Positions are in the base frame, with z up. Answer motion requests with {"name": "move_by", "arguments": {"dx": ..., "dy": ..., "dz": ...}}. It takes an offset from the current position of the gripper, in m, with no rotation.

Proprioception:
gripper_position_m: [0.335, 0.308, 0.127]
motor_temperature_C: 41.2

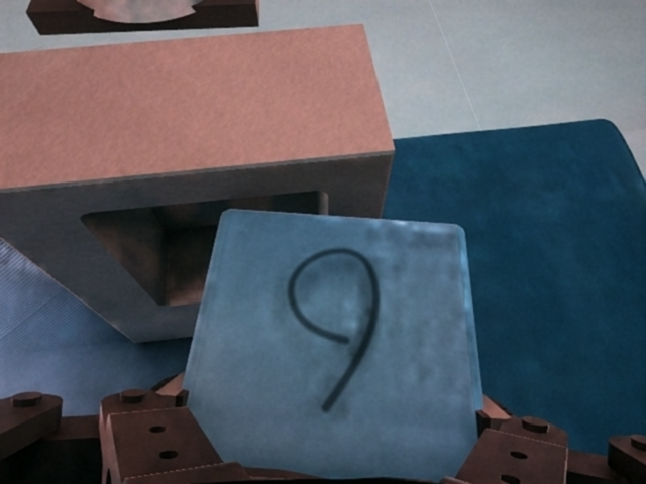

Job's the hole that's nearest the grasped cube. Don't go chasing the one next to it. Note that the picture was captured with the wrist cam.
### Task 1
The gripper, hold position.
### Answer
{"name": "move_by", "arguments": {"dx": 0.000, "dy": 0.000, "dz": 0.000}}
